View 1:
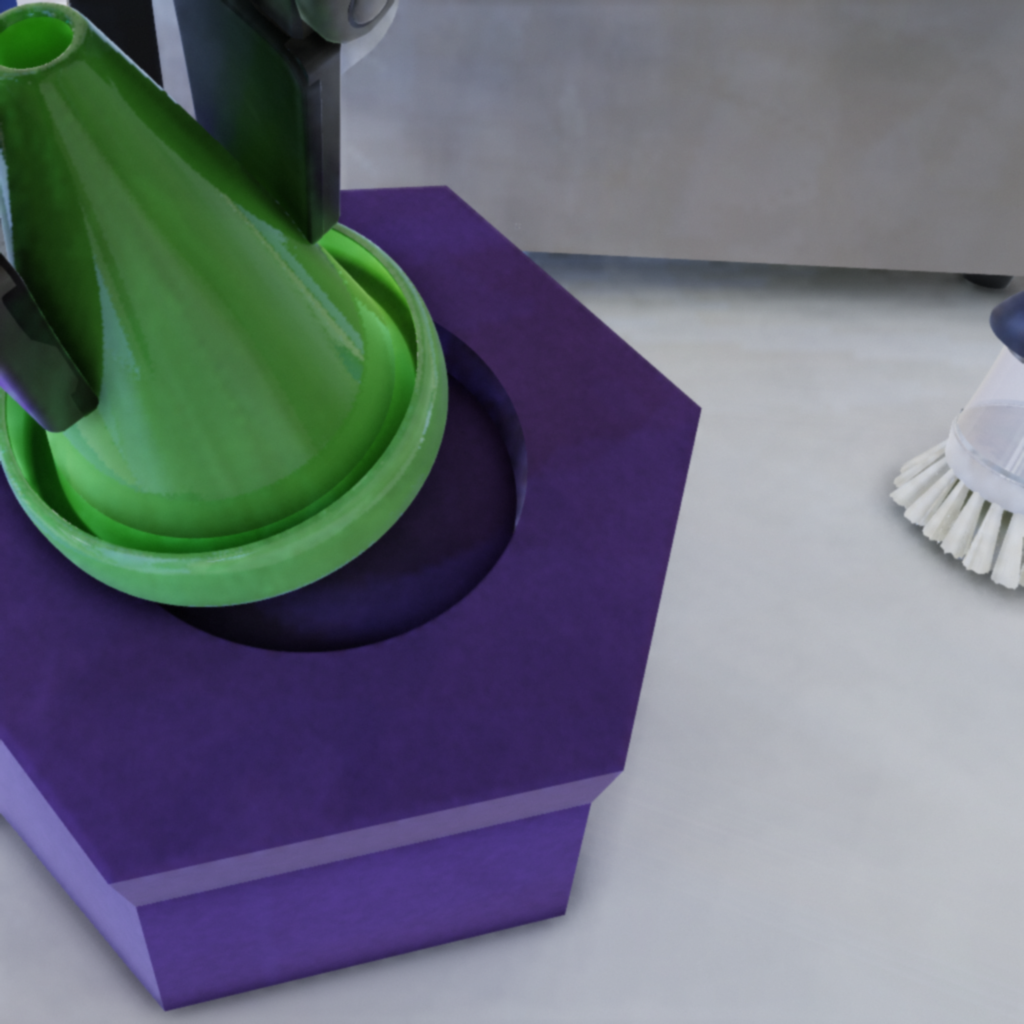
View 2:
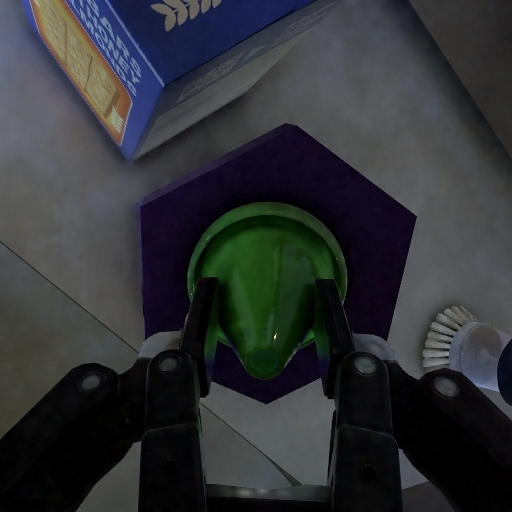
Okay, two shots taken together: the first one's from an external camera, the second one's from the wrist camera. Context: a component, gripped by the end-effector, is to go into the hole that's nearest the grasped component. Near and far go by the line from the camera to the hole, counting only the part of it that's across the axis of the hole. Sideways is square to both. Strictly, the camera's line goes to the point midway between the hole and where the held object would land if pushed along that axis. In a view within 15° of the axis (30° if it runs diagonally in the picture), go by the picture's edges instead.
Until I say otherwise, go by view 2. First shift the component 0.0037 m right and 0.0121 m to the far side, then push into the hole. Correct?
Not yet. Tilt the component's rear end 8° right and 9° to the far side, pivoting on its leading end. Then make that move, and slide it straight in.

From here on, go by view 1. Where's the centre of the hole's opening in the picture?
(317, 450)

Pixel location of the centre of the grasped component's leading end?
(239, 410)

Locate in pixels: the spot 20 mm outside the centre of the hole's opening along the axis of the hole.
(315, 380)

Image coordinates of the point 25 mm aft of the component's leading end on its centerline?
(189, 317)

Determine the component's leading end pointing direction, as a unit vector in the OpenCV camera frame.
[0.02, 0.43, 0.90]

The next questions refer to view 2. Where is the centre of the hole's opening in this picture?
(279, 286)

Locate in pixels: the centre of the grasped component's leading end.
(267, 277)

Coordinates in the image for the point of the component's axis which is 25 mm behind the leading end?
(266, 300)

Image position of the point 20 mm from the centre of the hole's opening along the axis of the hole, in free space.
(289, 306)

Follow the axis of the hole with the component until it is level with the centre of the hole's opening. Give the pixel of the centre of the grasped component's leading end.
(263, 269)

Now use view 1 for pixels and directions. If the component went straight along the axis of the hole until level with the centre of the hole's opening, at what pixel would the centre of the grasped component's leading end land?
(243, 442)

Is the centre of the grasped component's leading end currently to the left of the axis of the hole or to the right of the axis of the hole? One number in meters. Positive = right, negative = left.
-0.0124
